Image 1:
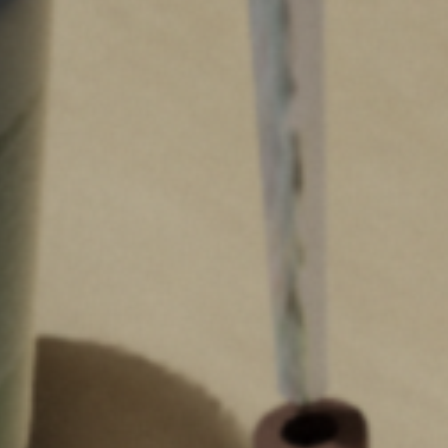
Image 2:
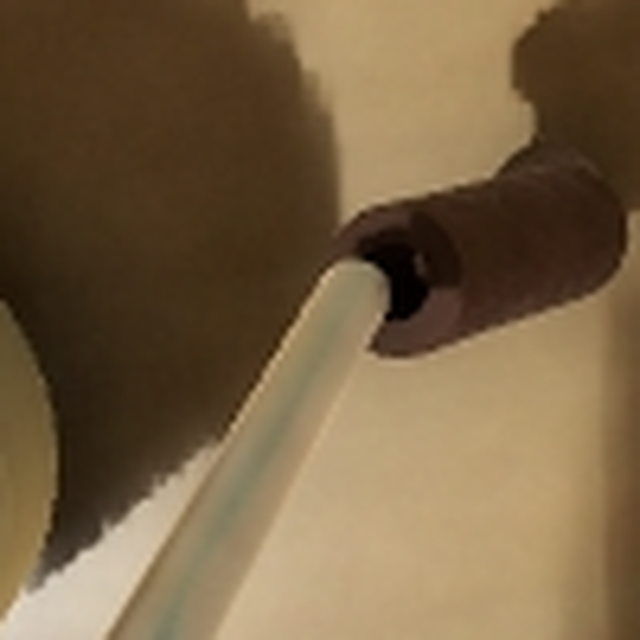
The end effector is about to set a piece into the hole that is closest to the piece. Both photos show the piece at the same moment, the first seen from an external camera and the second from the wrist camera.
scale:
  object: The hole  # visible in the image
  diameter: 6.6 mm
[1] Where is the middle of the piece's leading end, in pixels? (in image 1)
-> [302, 382]
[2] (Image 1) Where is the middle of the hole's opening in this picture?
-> [309, 429]
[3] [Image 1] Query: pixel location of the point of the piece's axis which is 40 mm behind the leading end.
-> [290, 87]
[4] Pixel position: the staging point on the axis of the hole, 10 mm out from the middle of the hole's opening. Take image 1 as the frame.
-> [302, 355]
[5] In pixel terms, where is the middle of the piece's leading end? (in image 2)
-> [355, 293]
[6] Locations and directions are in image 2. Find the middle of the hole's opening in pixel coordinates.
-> [393, 282]
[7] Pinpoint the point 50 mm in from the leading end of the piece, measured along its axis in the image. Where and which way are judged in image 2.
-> [210, 554]
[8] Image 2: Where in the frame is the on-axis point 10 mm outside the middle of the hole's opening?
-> [337, 298]
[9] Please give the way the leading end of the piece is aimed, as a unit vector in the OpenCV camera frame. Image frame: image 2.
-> [0.34, -0.41, 0.85]
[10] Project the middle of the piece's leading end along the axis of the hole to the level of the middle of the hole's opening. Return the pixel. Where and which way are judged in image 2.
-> [390, 283]
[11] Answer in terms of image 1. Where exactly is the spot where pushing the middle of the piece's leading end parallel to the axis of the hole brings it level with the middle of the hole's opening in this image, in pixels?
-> [307, 429]
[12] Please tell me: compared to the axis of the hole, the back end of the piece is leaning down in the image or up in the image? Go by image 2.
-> down
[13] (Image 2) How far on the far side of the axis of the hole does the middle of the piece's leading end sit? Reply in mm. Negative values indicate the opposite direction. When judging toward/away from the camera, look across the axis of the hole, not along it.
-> 0
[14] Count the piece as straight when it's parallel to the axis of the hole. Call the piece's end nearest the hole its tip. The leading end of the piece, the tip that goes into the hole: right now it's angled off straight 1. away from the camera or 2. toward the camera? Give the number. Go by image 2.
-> 1
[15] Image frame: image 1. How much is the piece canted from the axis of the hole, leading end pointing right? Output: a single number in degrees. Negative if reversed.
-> -2
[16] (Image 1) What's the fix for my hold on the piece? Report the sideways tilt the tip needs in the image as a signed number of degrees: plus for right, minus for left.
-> 2°
